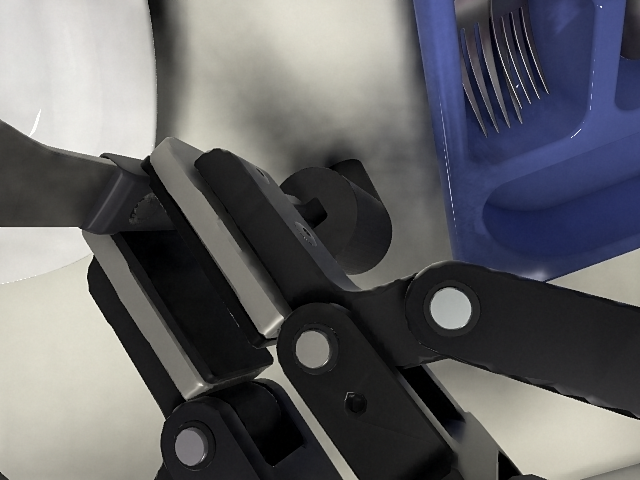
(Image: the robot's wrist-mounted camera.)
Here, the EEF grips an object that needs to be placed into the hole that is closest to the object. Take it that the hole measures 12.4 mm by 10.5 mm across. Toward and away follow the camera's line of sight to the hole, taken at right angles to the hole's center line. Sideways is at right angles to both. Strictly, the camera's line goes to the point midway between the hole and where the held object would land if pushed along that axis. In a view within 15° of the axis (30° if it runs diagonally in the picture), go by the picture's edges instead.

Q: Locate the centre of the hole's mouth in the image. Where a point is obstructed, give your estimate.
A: (310, 215)

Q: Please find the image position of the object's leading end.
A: (294, 210)

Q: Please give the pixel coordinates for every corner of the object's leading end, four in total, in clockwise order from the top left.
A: (293, 195), (309, 206), (295, 225), (280, 213)

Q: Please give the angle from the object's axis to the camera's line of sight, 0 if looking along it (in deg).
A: 16°

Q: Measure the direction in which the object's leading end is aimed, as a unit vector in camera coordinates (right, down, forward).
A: [0.22, -0.03, 0.98]

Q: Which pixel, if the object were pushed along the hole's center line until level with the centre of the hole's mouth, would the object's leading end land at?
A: (306, 215)

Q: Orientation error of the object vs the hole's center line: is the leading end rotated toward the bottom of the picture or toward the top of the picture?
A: up

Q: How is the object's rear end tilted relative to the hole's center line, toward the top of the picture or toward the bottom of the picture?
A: down

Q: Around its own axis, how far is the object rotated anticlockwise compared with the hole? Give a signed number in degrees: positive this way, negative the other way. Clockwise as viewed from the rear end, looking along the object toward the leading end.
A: 18

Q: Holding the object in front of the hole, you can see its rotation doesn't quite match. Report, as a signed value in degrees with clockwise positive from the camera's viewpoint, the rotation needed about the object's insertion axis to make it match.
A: +18 degrees

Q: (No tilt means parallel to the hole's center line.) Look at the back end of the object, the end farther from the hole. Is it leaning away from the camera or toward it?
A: Toward it

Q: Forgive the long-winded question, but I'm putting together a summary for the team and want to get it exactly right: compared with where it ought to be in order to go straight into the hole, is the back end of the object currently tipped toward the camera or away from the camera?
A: Toward

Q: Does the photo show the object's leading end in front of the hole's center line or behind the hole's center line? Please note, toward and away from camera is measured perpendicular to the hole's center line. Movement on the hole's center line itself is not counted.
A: behind

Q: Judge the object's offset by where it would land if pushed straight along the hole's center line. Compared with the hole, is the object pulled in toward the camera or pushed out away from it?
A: Pushed out
